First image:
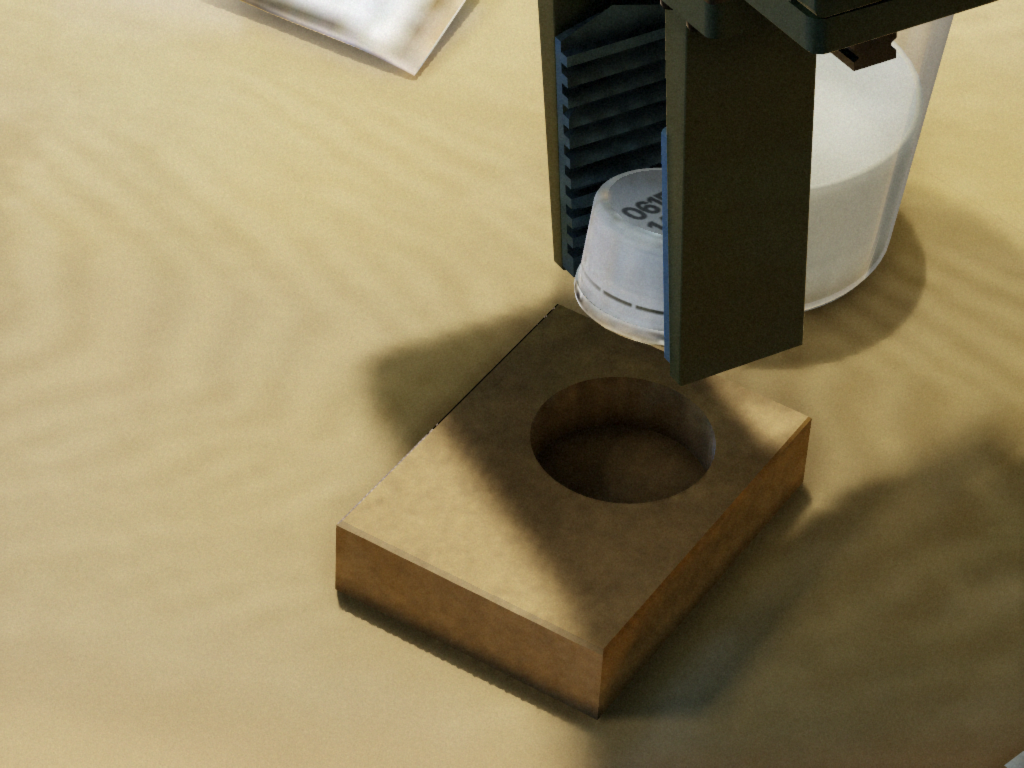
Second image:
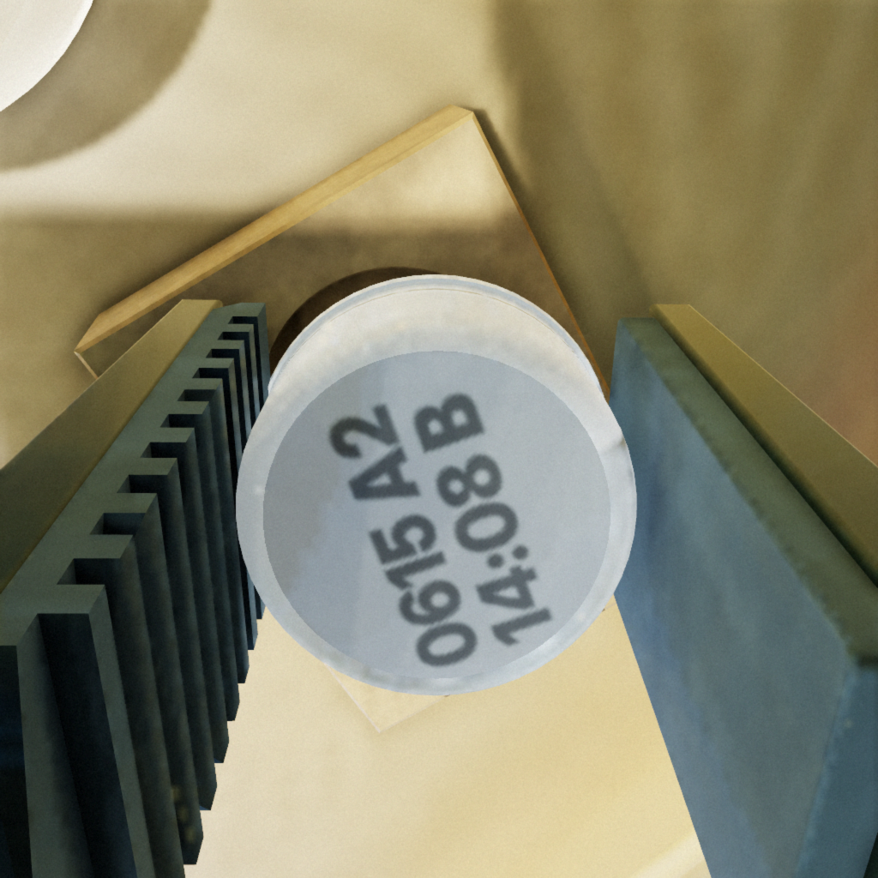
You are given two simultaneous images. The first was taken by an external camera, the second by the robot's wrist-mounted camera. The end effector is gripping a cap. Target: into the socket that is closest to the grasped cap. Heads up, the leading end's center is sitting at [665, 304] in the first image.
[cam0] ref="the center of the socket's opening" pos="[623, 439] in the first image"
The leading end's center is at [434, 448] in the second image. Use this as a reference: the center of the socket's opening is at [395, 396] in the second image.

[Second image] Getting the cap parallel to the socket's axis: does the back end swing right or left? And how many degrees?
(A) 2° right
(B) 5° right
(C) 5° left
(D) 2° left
B
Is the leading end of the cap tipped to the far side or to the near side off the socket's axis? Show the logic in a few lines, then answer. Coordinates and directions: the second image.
If it were straight, the cap would be seen about 26° from end-on
It's seen about 16° from end-on
Its back end leans 26 - 16 = 10° to the near side, so its leading end points to the far side
Answer: far side
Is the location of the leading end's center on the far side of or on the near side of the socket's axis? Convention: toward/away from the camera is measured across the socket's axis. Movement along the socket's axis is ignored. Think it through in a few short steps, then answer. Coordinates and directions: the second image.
The second image: leading end at [434, 448], socket at [395, 396]
The first image: leading end at [665, 304], socket at [623, 439]
Let g be the gap along the axis, d the offset away from the second image's camera, and s the offset to the right in the second image
s ≈ 2.1 mm
In the second image it looks 5.7 mm out along the axis: 0.37 g + 0.93 d - 0.02 s = 5.7
In the first image it looks 23.7 mm out along the axis: 0.73 g - 0.52 d - 0.44 s = 23.7
Solving: g = 29.7 mm, d = -5.6 mm
Answer: near side
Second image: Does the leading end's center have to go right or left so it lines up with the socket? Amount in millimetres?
left, 2.1 mm
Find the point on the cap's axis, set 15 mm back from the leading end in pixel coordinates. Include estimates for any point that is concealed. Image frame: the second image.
[435, 501]
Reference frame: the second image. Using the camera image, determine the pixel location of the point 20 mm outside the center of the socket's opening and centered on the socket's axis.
[416, 463]
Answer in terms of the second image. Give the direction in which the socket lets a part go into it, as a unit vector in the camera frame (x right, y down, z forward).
[-0.16, -0.40, 0.90]
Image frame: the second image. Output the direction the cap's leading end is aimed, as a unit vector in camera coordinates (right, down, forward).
[-0.02, -0.26, 0.97]
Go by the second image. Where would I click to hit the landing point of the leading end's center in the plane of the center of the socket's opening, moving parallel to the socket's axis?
[397, 350]
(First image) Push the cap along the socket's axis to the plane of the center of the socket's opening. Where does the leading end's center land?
[653, 430]
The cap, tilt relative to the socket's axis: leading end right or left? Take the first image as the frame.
left
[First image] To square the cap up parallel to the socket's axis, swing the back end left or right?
left
